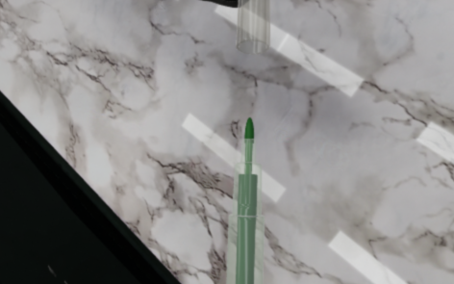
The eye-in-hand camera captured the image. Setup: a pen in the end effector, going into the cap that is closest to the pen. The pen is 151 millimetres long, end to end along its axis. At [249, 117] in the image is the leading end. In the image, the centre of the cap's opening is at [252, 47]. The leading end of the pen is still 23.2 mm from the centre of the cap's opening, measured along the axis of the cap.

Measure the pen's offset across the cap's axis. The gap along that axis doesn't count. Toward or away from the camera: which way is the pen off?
Toward the camera
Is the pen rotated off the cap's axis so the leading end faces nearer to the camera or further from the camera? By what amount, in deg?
nearer, 1 deg
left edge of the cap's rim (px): [239, 47]
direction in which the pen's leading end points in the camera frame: [0.03, -0.99, 0.10]
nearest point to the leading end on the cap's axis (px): [251, 122]
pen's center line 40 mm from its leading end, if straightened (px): [246, 265]
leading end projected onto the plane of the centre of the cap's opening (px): [251, 37]
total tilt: 1 deg
